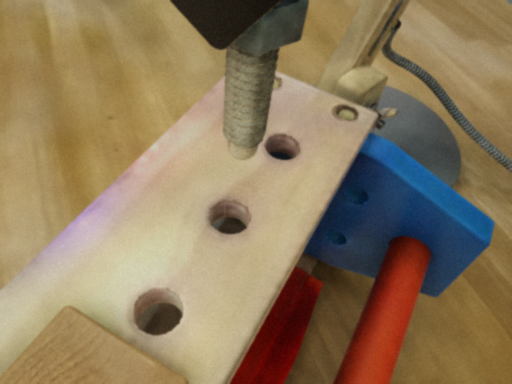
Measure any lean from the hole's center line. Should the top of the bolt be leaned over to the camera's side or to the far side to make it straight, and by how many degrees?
To the far side, 6.1 degrees.
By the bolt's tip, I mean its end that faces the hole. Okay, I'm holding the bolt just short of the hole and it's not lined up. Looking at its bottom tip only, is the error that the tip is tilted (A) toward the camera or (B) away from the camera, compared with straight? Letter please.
B
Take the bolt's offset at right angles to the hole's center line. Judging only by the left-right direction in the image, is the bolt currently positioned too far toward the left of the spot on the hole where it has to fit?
No
